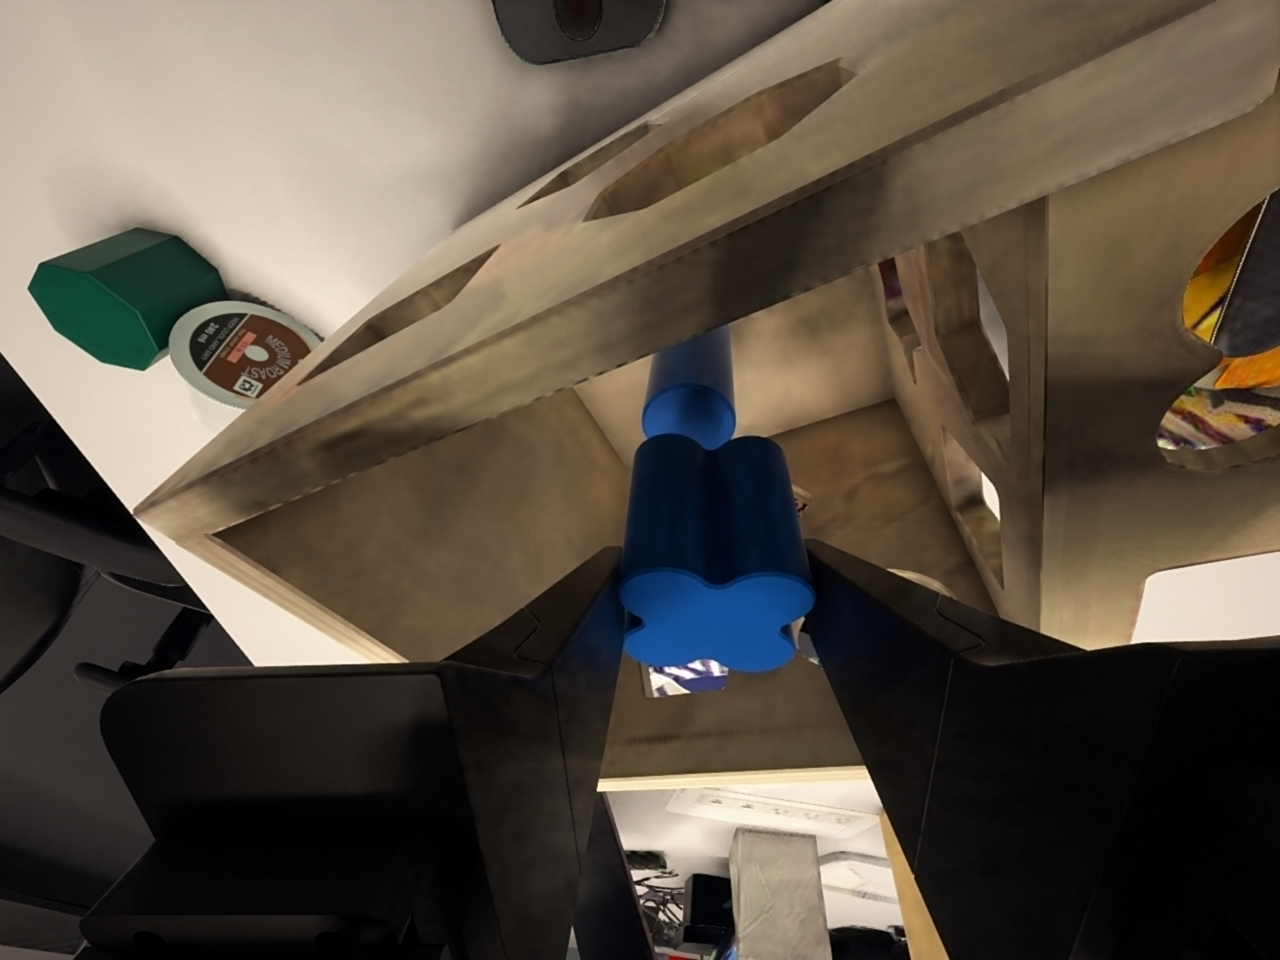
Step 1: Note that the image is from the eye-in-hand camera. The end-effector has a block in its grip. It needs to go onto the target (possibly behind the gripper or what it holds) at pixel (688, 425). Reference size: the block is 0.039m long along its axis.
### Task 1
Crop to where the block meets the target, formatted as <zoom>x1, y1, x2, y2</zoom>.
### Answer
<zoom>470, 230, 940, 700</zoom>
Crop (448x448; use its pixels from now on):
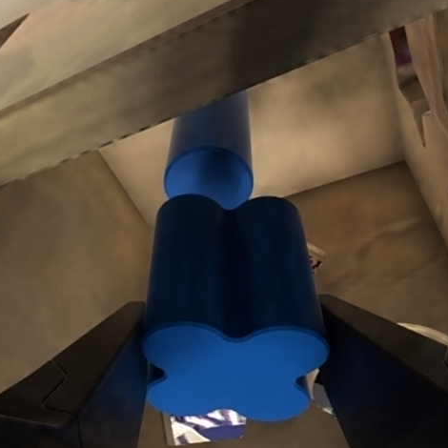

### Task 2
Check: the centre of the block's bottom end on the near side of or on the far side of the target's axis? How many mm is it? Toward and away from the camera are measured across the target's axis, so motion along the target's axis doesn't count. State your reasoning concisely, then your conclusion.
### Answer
Leading end at (225, 247), target at (208, 186)
Gap along the axis ≈ 31.1 mm
Pushed straight on, it lands at (225, 178)
Its miss has a component of 8.2 px to the near side
Scale that way ≈ 2.55 px/mm
Offset = 8.2 / 2.55 = 3.2 mm
Answer: Near side, 3.2 mm

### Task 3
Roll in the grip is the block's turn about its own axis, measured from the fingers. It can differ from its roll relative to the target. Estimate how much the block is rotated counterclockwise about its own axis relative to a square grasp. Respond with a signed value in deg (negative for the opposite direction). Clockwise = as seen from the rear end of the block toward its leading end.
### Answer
-3

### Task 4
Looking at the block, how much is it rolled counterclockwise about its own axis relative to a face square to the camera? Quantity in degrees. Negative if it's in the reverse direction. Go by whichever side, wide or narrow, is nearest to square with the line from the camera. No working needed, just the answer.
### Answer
-5
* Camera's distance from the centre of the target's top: 15.5 cm
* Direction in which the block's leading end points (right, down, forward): [0.07, -0.68, 0.73]
